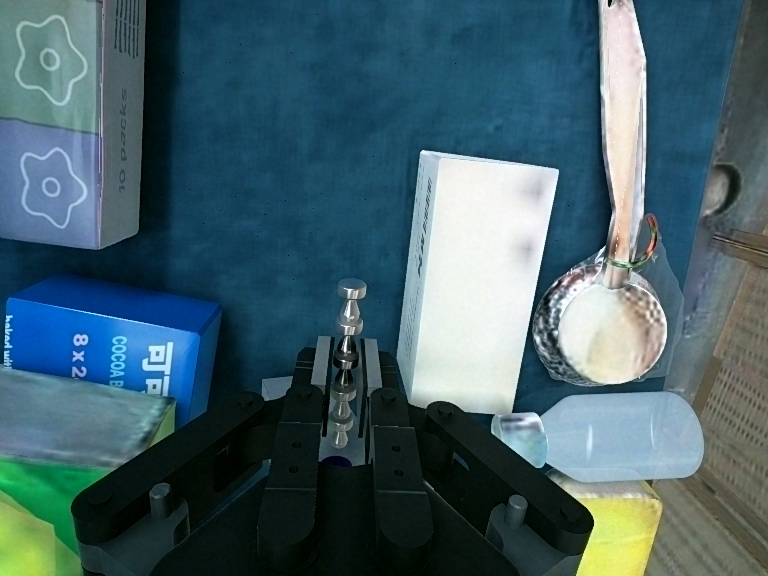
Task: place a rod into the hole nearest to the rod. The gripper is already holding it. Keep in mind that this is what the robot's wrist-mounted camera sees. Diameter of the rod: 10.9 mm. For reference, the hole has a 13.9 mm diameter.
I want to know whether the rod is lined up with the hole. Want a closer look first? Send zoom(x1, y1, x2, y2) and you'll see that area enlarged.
zoom(250, 380, 440, 570)
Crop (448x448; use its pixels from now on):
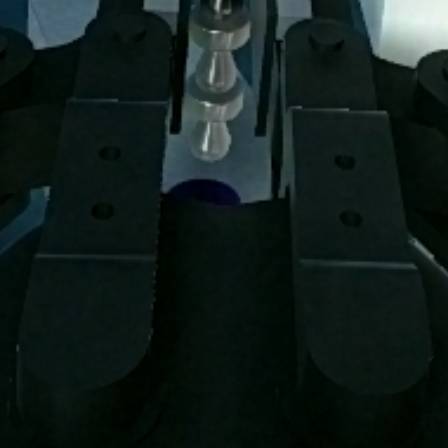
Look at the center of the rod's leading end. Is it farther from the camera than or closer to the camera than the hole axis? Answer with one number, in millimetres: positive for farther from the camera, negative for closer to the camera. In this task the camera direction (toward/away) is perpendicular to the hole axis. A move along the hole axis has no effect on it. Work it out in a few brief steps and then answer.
Leading end at [208, 151], hole at [202, 201]
Gap along the axis ≈ 13.6 mm
Pushed straight in, it lands at [204, 213]
Its miss has a component of 11.9 px closer to the camera
Scale that way ≈ 3.22 px/mm
Offset = 11.9 / 3.22 = 3.7 mm
Answer: -3.7
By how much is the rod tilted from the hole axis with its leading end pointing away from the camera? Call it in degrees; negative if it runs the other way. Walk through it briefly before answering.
If it were straight, the rod would be seen about 56° from end-on
It's seen about 49° from end-on
Its rear end leans 56 - 49 = 7° closer to the camera, so its leading end points farther from the camera
Answer: +7
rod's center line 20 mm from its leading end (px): [216, 65]
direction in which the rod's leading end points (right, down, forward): [-0.10, 0.91, 0.40]
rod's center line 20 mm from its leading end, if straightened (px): [215, 56]
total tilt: 8°
